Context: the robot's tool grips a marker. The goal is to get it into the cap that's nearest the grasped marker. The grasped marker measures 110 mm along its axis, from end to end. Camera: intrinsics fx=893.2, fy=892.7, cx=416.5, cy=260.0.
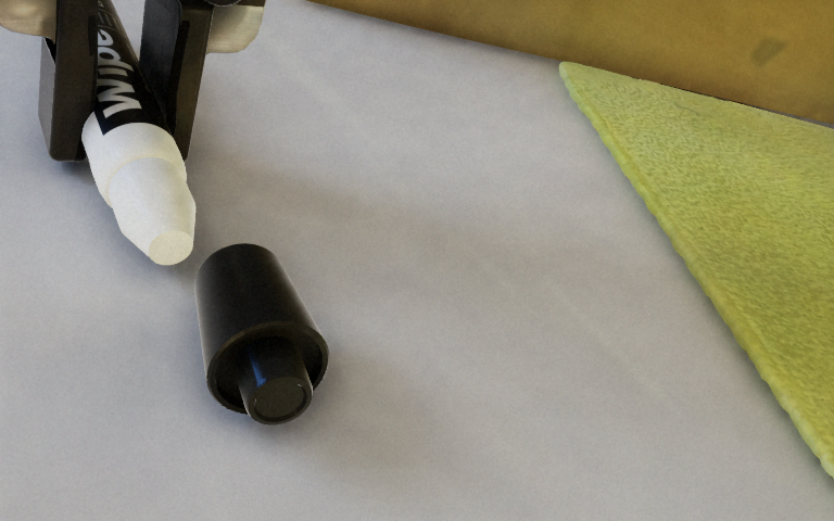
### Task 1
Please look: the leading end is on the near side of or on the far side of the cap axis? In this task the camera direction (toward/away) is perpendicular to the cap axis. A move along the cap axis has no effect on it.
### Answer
near side

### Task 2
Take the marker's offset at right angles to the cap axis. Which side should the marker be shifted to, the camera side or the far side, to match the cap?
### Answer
The far side, 0.8 mm.

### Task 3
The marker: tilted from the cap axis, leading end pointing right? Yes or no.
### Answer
yes

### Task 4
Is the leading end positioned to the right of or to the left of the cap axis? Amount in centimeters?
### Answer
left, 0.97 cm

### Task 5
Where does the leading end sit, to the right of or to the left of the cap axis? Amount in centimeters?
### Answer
left, 0.97 cm

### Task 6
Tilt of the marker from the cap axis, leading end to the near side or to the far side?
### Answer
far side
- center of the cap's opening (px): [239, 279]
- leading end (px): [170, 248]
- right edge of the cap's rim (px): [280, 268]
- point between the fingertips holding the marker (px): [111, 141]
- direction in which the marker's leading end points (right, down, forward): [0.43, 0.63, -0.65]
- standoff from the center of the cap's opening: 1.32 cm
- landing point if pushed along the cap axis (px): [182, 292]
